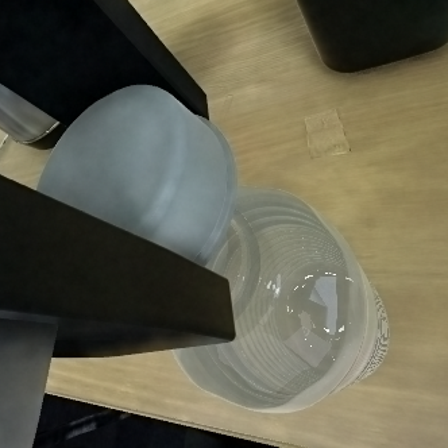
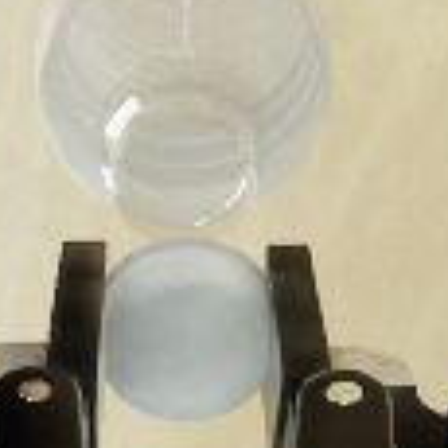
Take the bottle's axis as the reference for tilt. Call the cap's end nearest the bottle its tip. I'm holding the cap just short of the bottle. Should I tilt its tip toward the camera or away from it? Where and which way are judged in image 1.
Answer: Away from the camera.
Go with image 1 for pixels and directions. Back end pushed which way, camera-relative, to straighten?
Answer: Toward the camera.
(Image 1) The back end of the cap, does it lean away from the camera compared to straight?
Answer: Yes
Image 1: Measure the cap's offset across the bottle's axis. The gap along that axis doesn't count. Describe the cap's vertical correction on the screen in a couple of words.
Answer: Move it down
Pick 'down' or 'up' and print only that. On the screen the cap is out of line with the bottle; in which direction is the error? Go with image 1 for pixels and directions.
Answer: up
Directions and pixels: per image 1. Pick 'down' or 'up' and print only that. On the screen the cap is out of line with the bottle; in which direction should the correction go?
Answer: down
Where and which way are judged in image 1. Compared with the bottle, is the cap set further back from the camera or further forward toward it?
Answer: Further forward
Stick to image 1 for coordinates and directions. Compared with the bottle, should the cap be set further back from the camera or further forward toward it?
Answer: Further back
